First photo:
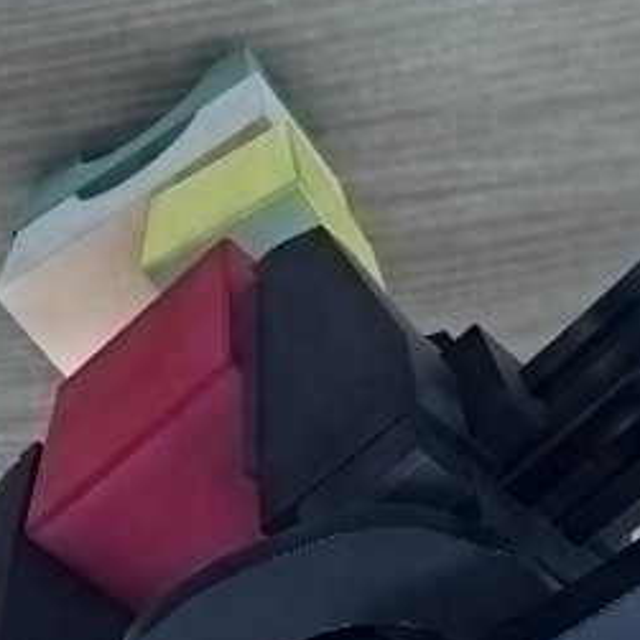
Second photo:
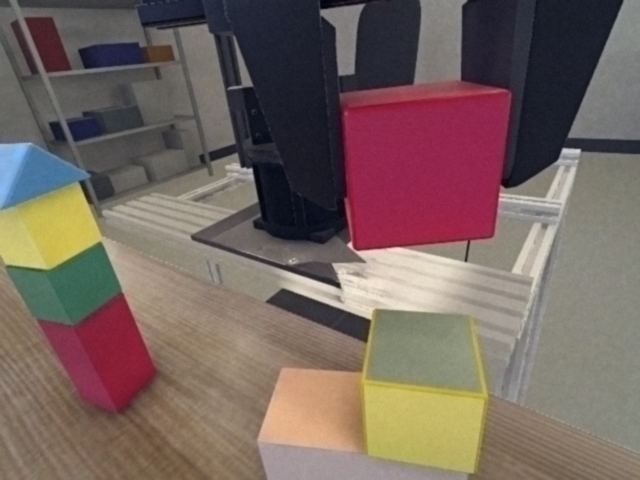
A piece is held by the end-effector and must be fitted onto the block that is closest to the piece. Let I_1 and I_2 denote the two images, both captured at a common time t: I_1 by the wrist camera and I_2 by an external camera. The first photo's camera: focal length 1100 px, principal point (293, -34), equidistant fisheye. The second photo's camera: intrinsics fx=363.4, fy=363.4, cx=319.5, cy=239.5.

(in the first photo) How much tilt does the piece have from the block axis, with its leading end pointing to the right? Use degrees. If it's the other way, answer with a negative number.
0
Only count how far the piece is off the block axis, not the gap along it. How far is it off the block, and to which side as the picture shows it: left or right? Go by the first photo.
7.2 mm to the left
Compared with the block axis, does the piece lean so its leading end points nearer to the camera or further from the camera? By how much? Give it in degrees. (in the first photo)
0°
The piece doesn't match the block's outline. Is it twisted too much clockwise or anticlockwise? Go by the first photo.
anticlockwise
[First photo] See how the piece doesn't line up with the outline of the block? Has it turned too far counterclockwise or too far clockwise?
counterclockwise
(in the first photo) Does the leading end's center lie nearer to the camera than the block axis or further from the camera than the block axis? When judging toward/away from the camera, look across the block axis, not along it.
nearer
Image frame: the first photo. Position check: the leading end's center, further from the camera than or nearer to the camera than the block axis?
nearer
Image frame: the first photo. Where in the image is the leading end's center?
(222, 382)
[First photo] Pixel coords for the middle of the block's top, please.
(269, 300)
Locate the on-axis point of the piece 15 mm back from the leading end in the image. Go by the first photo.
(224, 451)
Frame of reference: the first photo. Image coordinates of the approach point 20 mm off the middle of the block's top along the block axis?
(277, 364)
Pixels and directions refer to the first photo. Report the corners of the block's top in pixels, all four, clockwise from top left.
(134, 271), (302, 175), (400, 324), (239, 411)
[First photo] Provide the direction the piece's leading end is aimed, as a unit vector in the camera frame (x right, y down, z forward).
[-0.07, -0.17, 0.98]
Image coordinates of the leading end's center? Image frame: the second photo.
(409, 219)
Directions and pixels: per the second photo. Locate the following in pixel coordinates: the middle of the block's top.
(421, 344)
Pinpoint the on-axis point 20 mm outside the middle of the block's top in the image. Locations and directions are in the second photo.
(423, 282)
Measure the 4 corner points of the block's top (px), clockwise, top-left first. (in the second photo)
(372, 306), (473, 313), (490, 397), (359, 382)
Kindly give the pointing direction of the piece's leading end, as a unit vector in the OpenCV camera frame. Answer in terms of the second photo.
[0.11, 0.88, 0.45]
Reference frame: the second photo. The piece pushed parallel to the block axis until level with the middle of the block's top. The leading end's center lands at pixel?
(408, 322)
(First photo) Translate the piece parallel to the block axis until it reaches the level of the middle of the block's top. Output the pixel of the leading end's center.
(219, 270)
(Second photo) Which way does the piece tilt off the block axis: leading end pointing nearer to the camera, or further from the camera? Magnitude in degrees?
0°
